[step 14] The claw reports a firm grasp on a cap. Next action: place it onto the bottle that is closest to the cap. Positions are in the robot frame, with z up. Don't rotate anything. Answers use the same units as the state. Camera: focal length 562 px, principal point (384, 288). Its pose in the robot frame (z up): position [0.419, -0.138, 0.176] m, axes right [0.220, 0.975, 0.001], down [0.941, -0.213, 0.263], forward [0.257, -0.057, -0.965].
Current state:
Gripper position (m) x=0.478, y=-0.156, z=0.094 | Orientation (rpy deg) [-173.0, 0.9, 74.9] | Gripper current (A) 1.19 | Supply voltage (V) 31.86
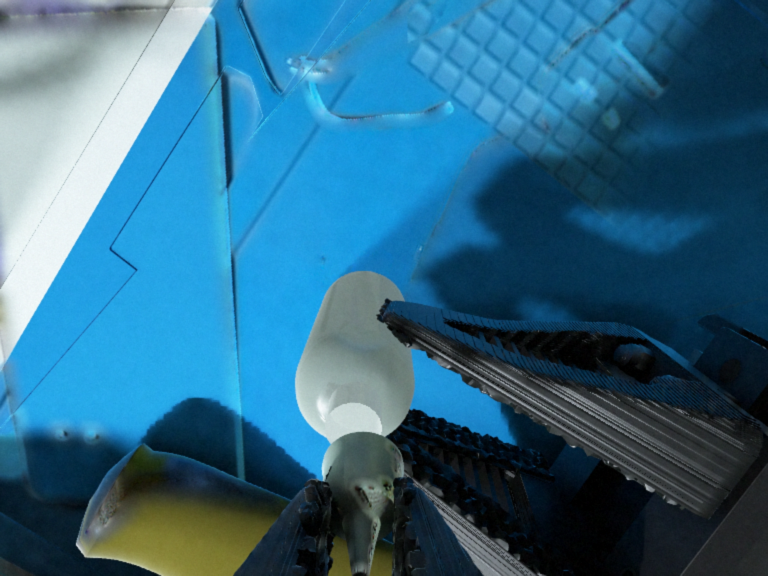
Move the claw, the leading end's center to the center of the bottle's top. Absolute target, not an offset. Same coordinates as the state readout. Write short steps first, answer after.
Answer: Now at x=0.478, y=-0.156, z=0.094
Move by x=-0.005, y=-0.001, z=-0.005
x: 0.478 - 0.005 = 0.473
y: -0.156 - 0.001 = -0.157
z: 0.094 - 0.005 = 0.089
Final answer: x=0.473, y=-0.157, z=0.089
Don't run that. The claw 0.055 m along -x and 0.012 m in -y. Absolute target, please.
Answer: x=0.423, y=-0.168, z=0.094
